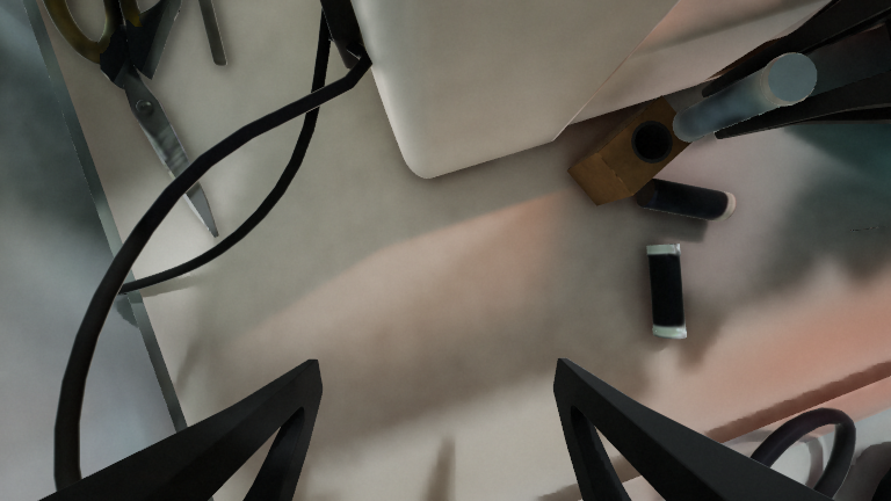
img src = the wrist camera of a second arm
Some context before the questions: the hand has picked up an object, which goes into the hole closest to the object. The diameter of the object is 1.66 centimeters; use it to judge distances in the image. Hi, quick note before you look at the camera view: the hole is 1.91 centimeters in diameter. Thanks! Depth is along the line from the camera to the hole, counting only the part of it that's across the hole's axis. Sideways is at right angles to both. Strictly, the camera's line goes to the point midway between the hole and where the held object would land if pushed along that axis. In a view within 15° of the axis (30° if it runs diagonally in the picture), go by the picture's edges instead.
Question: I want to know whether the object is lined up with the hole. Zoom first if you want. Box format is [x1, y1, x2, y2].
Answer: [590, 0, 840, 250]
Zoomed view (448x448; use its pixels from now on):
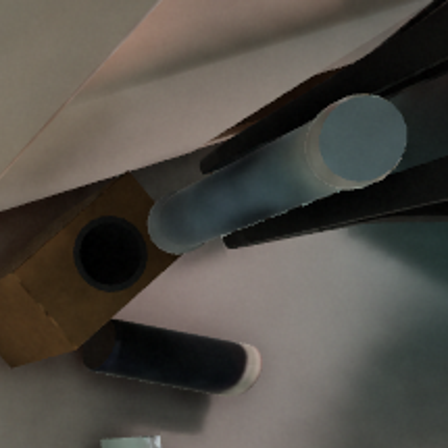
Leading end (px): x=178, y=223
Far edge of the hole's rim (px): x=137, y=240
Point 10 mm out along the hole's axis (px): x=133, y=242
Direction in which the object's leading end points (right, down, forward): [0.05, -0.07, 1.00]
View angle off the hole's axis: 38°
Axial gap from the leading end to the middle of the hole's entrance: 22 mm
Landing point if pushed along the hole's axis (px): x=120, y=251
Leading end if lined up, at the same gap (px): x=167, y=225
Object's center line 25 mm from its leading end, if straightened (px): x=265, y=180
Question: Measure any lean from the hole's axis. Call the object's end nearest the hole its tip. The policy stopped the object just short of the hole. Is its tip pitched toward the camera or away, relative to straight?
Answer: Its tip is pitched away from the camera.
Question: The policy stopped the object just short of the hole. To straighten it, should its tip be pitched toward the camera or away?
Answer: Its tip should be pitched toward the camera.
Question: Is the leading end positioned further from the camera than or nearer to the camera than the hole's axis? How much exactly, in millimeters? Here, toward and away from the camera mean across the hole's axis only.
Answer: 3 mm further
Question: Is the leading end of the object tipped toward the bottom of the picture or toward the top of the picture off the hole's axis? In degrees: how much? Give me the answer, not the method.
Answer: 1° up
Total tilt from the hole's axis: 8°
